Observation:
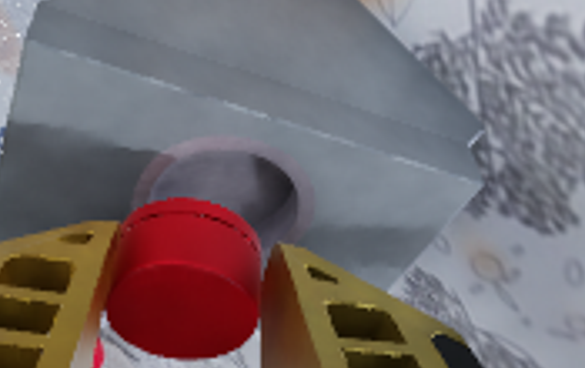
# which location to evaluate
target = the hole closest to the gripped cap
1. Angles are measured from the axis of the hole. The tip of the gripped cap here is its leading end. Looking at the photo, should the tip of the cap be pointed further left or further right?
It should be pointed further left.
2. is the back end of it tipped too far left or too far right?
left
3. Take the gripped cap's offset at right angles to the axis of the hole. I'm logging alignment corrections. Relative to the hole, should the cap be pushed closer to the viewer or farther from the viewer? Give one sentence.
It should be pushed farther from the viewer.
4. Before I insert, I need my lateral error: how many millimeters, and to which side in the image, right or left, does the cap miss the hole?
7.2 mm, left
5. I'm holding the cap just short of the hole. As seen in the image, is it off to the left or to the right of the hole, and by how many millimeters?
To the left, 7.2 mm
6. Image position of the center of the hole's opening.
(222, 208)
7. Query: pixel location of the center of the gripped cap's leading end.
(187, 251)
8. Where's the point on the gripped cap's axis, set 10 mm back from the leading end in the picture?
(183, 289)
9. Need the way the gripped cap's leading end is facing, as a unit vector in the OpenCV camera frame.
[0.10, -0.70, 0.71]
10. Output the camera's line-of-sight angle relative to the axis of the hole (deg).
44
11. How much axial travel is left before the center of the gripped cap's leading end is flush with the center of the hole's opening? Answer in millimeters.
20.5 mm
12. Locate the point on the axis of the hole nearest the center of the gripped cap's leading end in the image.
(222, 276)
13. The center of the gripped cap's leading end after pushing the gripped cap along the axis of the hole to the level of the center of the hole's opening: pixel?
(190, 182)
